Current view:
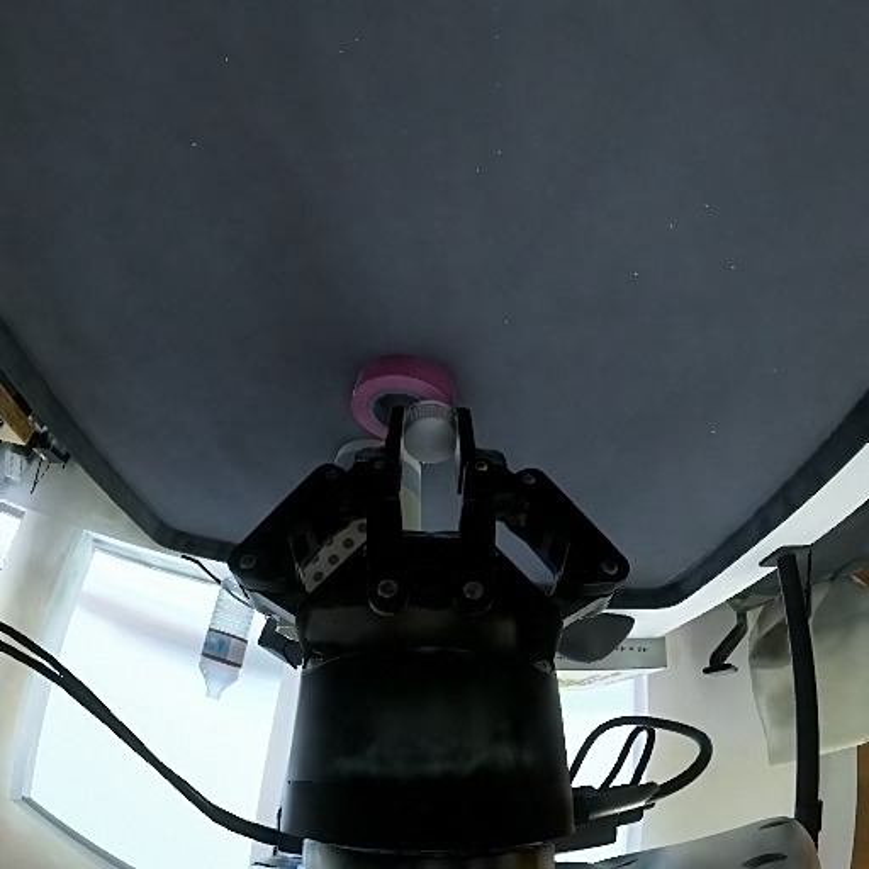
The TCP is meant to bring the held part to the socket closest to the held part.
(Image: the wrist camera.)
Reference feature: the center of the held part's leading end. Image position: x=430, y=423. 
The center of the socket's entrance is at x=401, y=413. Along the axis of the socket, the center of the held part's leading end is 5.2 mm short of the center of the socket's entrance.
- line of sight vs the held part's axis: 31°
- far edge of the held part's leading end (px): x=426, y=446
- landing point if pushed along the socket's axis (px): x=431, y=415
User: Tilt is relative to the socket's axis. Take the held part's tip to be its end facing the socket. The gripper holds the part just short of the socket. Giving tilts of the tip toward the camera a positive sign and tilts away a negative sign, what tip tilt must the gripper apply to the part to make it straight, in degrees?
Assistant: +20°
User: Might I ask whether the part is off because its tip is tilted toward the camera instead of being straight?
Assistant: No
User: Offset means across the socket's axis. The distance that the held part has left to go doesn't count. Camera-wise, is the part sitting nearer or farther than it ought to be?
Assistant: nearer
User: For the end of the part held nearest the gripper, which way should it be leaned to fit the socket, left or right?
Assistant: left
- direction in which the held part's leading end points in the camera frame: [-0.01, -0.54, 0.84]
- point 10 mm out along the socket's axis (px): x=397, y=428
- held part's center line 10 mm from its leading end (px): x=430, y=434
